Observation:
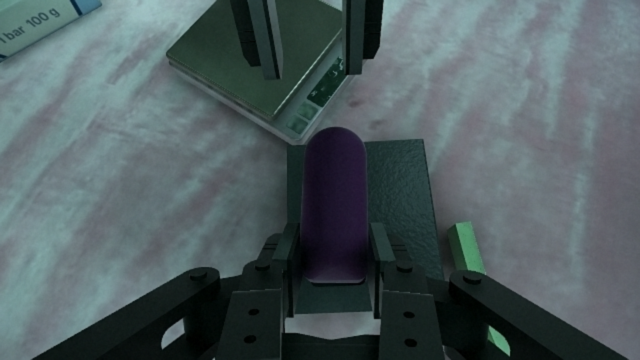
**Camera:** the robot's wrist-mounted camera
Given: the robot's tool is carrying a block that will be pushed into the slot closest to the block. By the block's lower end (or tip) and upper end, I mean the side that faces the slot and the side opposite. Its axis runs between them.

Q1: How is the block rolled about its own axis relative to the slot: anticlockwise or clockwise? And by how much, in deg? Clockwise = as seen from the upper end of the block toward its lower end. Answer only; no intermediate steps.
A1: 3.2° clockwise
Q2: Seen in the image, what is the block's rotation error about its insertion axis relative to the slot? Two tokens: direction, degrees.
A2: clockwise 3.2
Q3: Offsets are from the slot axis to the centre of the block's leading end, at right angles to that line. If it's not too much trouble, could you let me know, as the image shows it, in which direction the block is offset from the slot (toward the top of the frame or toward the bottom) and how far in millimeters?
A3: Toward the bottom of the frame, 1.8 mm
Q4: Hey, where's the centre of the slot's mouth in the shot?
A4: (335, 222)
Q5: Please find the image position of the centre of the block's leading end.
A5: (335, 213)
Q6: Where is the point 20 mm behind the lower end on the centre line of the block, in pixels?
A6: (334, 201)
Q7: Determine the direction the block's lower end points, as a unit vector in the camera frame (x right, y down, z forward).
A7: [0.05, 0.35, 0.94]
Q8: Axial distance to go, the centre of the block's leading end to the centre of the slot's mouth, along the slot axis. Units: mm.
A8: Can't tell exactly when looking along the axis: probably 18 to 39 mm. A look from the side would settle it.
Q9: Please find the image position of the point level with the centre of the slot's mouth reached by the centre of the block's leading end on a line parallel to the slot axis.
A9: (335, 225)
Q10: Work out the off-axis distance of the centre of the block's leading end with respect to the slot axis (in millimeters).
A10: 1.8
